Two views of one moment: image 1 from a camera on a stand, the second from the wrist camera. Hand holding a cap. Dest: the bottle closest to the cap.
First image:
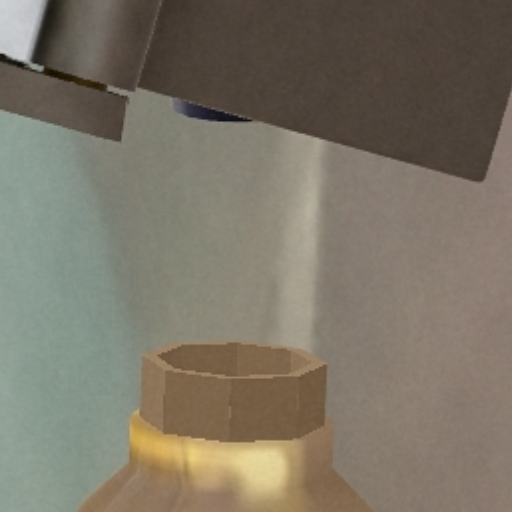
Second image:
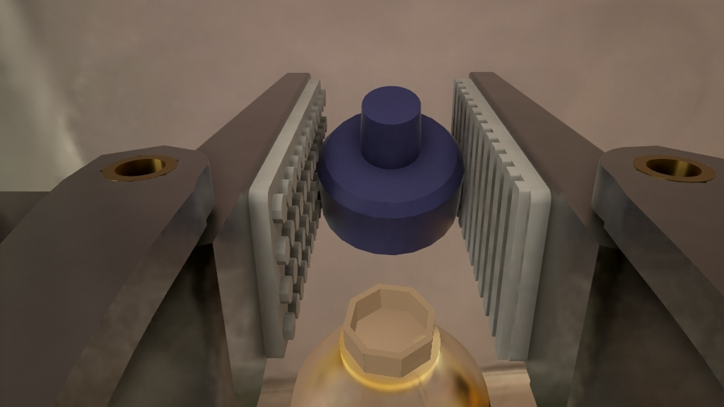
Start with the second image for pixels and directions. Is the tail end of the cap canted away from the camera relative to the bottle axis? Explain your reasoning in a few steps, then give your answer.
If it were straight, the cap would be seen about 50° from end-on
It's seen about 40° from end-on
Its tail end leans 50 - 40 = 10° toward the camera, so its lower end points away from the camera
So: No

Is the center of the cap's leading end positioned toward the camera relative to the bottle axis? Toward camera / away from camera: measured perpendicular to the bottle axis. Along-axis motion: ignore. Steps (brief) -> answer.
The second image: lower end at (389, 198), bottle at (390, 318)
The first image: lower end at (287, 92), bottle at (234, 359)
Let g be the gap along the axis, d the offset away from the second image's camera, and s the offset to the right in the second image
s ≈ 0.0 mm
In the second image it looks 21.5 mm out along the axis: 0.61 g + 0.8 d = 21.5
In the first image it looks 28.7 mm out along the axis: 0.98 g + 0.1 d - 0.18 s = 28.7
Solving: g = 28.8 mm, d = 4.9 mm
So: No
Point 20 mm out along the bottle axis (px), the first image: (242, 175)
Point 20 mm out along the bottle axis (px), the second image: (389, 252)
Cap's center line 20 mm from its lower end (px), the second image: (391, 114)
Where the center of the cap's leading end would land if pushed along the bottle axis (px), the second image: (390, 299)
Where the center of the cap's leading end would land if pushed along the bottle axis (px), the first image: (275, 356)

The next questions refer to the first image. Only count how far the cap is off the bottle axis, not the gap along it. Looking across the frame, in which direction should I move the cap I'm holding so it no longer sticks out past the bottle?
To the left.

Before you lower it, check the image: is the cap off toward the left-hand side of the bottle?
No
